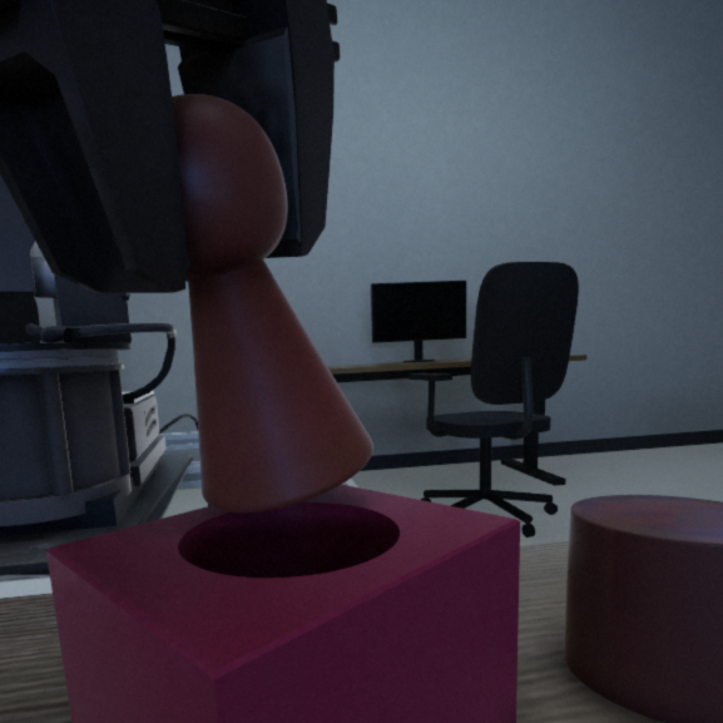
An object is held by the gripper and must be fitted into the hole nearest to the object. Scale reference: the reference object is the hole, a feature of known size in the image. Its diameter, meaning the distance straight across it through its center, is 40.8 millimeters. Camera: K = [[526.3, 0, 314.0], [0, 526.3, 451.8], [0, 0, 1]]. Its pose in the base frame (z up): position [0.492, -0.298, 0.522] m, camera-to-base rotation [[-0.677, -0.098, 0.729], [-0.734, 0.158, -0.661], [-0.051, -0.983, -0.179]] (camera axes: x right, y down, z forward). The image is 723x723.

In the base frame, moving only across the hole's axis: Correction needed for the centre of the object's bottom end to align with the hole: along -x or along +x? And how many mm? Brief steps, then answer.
Move right ≈ -0.6 mm, along [-0.63, -0.78, 0.00]
Move to the far side ≈ -20.2 mm, along [0.78, -0.63, 0.00]
x: -0.6 × -0.63 + -20.2 × 0.78 = -15.4 mm
=> 15.4 mm -x
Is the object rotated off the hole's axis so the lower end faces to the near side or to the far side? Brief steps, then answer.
If it were straight, the object would be seen about 78° from end-on
It's seen about 69° from end-on
Its top leans 78 - 69 = 9° to the near side, so its lower end points to the far side
=> Far side
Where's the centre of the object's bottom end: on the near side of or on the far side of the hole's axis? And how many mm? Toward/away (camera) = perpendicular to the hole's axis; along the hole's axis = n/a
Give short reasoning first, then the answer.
Lower end at (288, 469), hole at (289, 532)
Gap along the axis ≈ 7.8 mm
Pushed straight in, it lands at (290, 503)
Its miss has a component of 29.0 px to the far side
Scale that way ≈ 1.43 px/mm
Offset = 29.0 / 1.43 = 20.3 mm
=> 20.3 mm to the far side
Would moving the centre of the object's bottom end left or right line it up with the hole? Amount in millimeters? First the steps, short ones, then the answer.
Lower end at (288, 469), hole at (289, 532)
Gap along the axis ≈ 7.8 mm
Pushed straight in, it lands at (290, 503)
Its miss has a component of 2.7 px right
Scale that way ≈ 4.85 px/mm
Offset = 2.7 / 4.85 = 0.6 mm
=> 0.6 mm left
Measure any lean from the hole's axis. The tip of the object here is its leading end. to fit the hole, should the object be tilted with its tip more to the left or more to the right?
left
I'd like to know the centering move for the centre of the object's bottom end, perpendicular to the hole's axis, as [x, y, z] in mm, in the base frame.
[-15.4, 13.2, 0.0]
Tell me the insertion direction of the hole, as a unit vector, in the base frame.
[0.00, 0.00, -1.00]
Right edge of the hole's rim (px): (397, 525)
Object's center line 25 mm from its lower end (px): (254, 361)
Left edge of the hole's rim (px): (179, 540)
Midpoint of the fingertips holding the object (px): (209, 271)
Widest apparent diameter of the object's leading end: 177 px
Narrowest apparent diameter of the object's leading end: 65 px
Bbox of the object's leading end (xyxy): [204, 433, 373, 515]
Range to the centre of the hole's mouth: 10.0 cm
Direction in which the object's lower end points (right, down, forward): [0.26, 0.90, 0.35]
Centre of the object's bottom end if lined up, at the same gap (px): (287, 492)
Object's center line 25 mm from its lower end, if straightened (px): (281, 355)
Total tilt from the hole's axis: 16°
